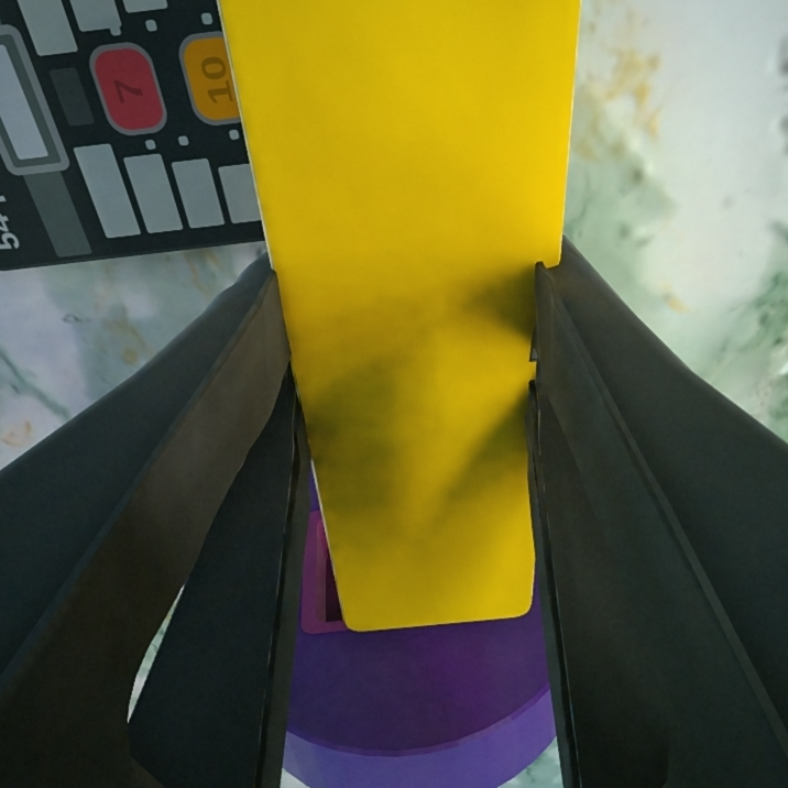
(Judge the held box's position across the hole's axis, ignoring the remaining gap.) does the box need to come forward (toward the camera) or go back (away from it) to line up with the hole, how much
back, 16.7 mm
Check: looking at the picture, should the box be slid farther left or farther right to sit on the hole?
Farther left
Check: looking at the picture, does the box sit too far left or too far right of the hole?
Too far right
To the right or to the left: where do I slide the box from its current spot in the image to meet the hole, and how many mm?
To the left, 6.0 mm
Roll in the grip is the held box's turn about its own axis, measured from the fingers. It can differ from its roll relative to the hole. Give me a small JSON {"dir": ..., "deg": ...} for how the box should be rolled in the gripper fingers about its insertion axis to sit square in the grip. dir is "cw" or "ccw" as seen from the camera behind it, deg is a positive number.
{"dir": "cw", "deg": 6}
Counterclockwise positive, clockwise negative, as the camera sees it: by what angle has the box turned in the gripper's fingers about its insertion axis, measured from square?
6°
